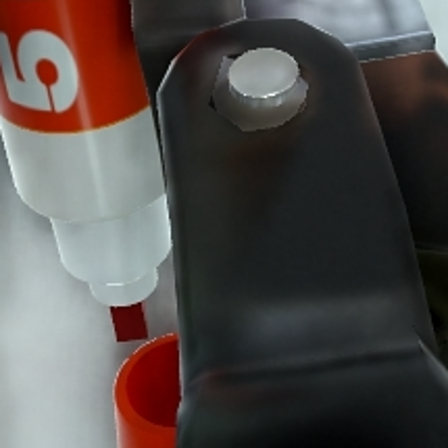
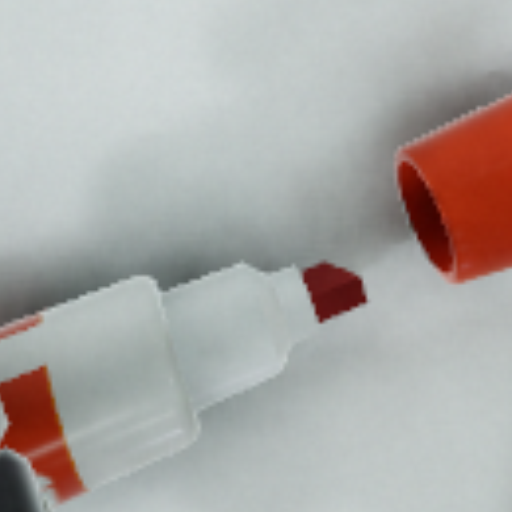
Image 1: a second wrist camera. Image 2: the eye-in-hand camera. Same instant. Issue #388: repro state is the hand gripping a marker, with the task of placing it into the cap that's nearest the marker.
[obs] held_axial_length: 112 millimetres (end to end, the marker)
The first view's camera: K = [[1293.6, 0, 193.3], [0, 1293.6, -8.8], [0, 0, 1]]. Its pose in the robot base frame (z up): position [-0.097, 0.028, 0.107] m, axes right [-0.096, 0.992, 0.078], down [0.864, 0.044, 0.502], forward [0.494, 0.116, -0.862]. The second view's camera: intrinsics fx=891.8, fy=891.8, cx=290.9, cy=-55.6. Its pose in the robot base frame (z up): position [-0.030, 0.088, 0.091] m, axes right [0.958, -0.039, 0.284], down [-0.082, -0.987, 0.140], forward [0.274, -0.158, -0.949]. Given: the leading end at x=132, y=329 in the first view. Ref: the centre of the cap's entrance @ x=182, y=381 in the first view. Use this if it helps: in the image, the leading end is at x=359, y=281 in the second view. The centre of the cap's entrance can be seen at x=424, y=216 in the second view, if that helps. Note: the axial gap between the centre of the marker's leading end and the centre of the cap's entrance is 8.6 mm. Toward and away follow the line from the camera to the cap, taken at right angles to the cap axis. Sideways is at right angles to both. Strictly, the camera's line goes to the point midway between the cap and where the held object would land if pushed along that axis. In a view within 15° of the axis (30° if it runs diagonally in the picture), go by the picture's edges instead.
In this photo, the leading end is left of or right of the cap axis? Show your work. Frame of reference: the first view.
Leading end at x=132, y=329, cap at x=182, y=381
Gap along the axis ≈ 8.6 mm
Pushed straight in, it lands at x=144, y=388
Its miss has a component of 38.7 px left
Scale that way ≈ 9.46 px/mm
Offset = 38.7 / 9.46 = 4.1 mm
Answer: left
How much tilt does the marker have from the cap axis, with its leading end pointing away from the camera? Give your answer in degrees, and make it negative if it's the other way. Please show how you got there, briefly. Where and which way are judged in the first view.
Leading end at x=132, y=329
30 mm back along its center line: x=83, y=90
If it were straight, that would be at x=85, y=92
The difference has a component of 1.7 px away from the camera
At about 6.19 px/mm, that's 1.7 / 6.19 = 0.3 mm
Its rear end leans asin(0.3 / 30) = 1° that way, so its leading end points towards the camera
Answer: -1
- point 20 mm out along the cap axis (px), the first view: x=157, y=239
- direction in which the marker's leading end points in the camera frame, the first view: [0.12, 0.86, 0.50]
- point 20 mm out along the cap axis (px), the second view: x=246, y=288
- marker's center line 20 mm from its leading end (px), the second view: x=175, y=358
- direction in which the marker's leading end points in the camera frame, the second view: [0.93, -0.30, 0.23]
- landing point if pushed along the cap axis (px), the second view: x=433, y=251
